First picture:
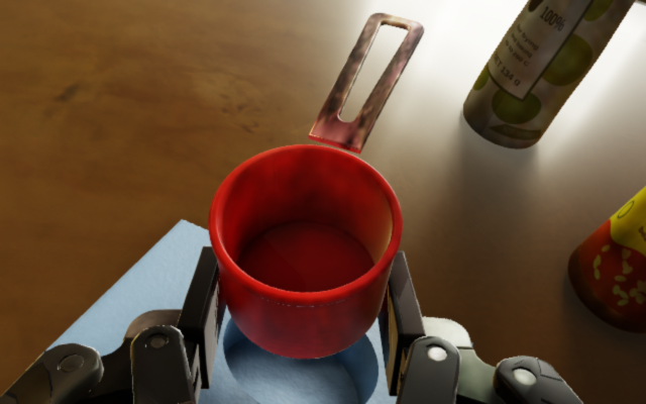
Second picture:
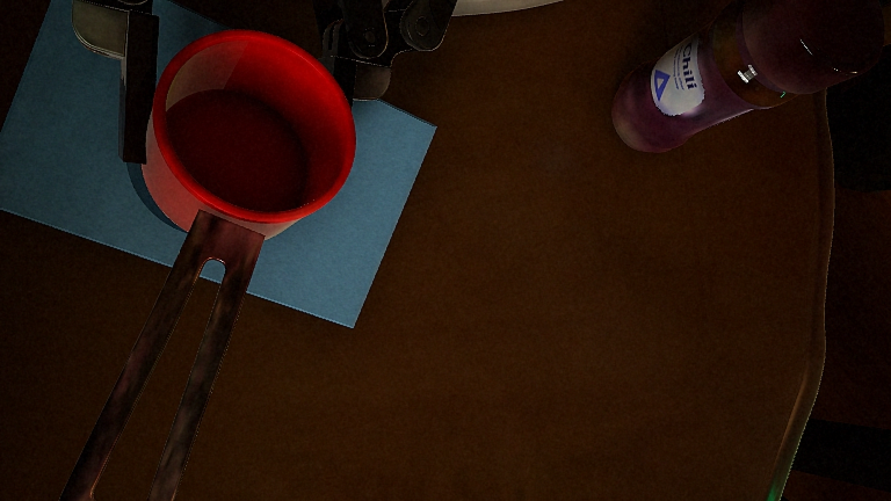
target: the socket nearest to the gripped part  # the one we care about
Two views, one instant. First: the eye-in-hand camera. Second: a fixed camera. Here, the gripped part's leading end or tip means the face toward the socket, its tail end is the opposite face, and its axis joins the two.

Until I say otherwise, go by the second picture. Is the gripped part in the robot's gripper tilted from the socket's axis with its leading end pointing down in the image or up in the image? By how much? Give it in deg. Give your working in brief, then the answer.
Leading end at [231, 164]
30 mm back along its center line: [257, 132]
If it were straight, that would be at [225, 168]
The difference has a component of 36.2 px up in the image
At about 3.96 px/mm, that's 36.2 / 3.96 = 9.1 mm
Its tail end leans asin(9.1 / 30) = 18° that way, so its leading end points down in the image
Answer: Down, 18°
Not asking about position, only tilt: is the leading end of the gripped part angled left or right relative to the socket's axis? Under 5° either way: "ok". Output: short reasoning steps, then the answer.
Leading end at [231, 164]
30 mm back along its center line: [257, 132]
If it were straight, that would be at [225, 168]
The difference has a component of 33.8 px right
At about 4.1 px/mm, that's 33.8 / 4.1 = 8.2 mm
Its tail end leans asin(8.2 / 30) = 16° that way, so its leading end points left
Answer: Left
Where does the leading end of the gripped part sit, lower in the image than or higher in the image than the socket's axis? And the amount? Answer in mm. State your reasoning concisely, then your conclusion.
Leading end at [231, 164], socket at [214, 159]
Gap along the axis ≈ 28.5 mm
Pushed straight in, it lands at [236, 162]
Its miss has a component of 3.4 px down in the image
Scale that way ≈ 2.94 px/mm
Offset = 3.4 / 2.94 = 1.2 mm
Answer: Lower, 1.2 mm
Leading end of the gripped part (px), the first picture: [304, 283]
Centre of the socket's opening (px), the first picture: [302, 349]
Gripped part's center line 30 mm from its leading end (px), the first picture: [305, 227]
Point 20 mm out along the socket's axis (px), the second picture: [208, 160]
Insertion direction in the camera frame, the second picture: [-0.28, -0.16, 0.95]
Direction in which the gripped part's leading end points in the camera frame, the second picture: [-0.52, 0.17, 0.84]
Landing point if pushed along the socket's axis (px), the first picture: [282, 344]
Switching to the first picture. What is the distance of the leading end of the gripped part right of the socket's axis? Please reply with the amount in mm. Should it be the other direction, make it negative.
-7.1
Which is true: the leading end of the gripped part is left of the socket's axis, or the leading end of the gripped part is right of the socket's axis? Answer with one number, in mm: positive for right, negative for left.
-7.1
